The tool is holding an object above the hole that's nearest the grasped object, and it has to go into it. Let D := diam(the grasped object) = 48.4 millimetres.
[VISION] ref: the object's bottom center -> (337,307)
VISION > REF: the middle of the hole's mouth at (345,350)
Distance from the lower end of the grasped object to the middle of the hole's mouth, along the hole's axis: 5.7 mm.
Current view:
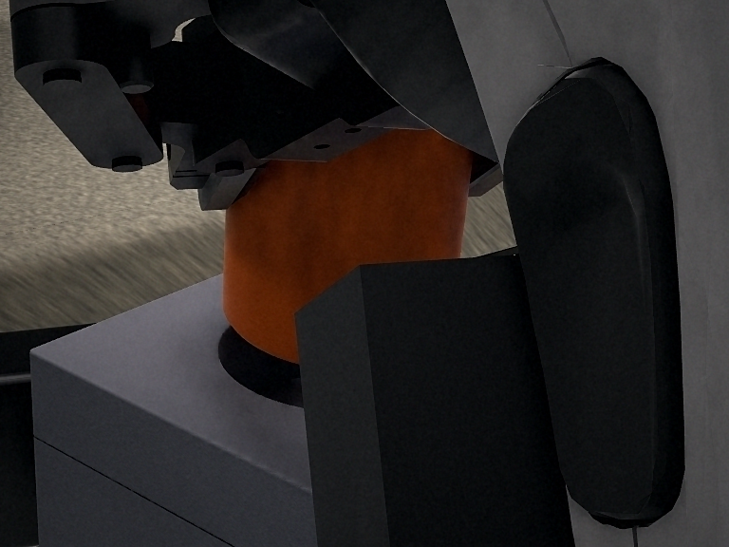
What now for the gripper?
Swing the object's tail end 6° away from the viewer, pivoting on its bottom. Move the object 2.1 mm to the right and 8.1 mm toward the viewer. Then guide it straight in.
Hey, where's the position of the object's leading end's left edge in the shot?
(222,299)
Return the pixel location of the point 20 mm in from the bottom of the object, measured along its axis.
(344,224)
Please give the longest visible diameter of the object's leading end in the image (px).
230 px
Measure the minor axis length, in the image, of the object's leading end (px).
118 px
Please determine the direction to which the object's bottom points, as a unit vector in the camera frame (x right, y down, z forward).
[-0.08, 0.87, 0.49]
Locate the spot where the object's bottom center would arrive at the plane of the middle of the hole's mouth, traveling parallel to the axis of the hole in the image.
(336,332)
